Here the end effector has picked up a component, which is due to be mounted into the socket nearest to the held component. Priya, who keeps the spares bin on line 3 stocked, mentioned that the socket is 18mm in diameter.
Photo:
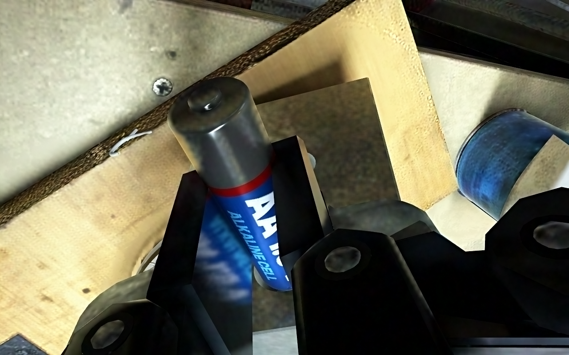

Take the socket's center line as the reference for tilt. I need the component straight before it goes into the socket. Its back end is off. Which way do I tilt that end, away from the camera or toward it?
Away from the camera.

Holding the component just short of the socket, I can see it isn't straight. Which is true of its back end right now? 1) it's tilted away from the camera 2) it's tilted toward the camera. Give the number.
2

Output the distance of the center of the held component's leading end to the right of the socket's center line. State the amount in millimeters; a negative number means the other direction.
+0.3

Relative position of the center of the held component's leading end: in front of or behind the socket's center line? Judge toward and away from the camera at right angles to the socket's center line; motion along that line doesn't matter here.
In front

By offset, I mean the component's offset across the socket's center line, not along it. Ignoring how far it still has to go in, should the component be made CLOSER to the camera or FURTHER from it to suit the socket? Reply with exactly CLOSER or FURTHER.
FURTHER

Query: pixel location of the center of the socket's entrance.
[286, 262]

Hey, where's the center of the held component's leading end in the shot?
[288, 264]

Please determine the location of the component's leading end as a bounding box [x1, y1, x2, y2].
[260, 239, 318, 291]

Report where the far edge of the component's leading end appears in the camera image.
[279, 242]

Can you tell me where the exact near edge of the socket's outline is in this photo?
[297, 287]

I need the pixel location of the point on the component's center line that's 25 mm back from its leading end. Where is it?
[254, 197]

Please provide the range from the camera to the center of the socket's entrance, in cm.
12.0 cm

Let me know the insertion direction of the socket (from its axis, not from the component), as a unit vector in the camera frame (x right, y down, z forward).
[0.28, 0.75, 0.59]

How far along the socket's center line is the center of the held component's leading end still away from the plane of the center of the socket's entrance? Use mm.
8.3 mm

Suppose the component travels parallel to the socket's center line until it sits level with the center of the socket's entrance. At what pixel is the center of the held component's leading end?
[298, 286]
